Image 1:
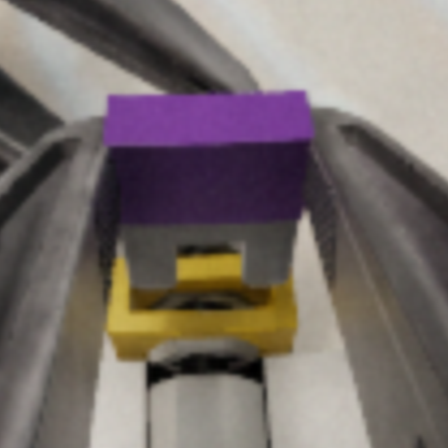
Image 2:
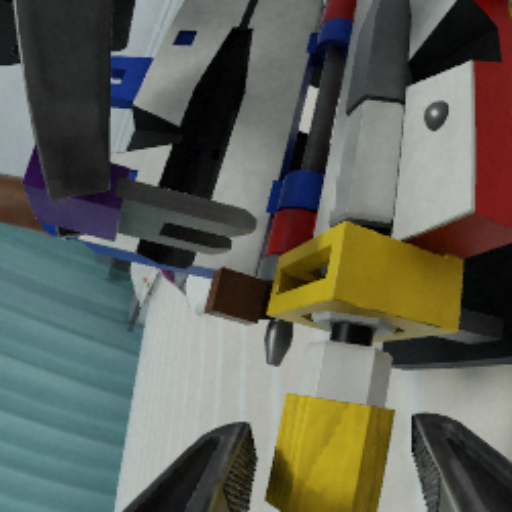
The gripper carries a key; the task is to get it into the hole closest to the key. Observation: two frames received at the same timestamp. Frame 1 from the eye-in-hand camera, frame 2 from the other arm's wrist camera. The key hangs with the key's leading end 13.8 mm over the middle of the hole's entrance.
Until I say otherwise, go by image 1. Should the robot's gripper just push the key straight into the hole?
Not yet. Tilt the key's back end 6 deg toward the viewer, pivoting on its leading end. Shift the key 1.4 mm to the left and 3.5 mm away from the viewer. Then push it straight in.
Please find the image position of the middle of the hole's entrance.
(201, 294)
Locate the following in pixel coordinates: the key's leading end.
(209, 284)
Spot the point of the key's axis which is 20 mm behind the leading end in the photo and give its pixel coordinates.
(209, 219)
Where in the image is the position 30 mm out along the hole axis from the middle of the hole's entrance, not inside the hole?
(196, 222)
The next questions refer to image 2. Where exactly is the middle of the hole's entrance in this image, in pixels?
(301, 272)
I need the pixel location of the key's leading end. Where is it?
(240, 237)
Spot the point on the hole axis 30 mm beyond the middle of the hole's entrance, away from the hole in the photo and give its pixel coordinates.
(161, 225)
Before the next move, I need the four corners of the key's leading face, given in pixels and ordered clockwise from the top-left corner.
(227, 243), (259, 216), (257, 230), (225, 255)
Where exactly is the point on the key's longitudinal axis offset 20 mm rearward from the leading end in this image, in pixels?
(144, 214)
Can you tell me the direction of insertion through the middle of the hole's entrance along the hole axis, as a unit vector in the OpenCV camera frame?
[0.88, 0.34, 0.31]
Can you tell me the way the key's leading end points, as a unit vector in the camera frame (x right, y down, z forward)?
[0.90, 0.25, 0.35]
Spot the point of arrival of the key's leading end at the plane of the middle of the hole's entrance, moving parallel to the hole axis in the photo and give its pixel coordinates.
(301, 258)
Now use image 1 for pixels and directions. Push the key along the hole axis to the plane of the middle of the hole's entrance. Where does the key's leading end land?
(210, 312)
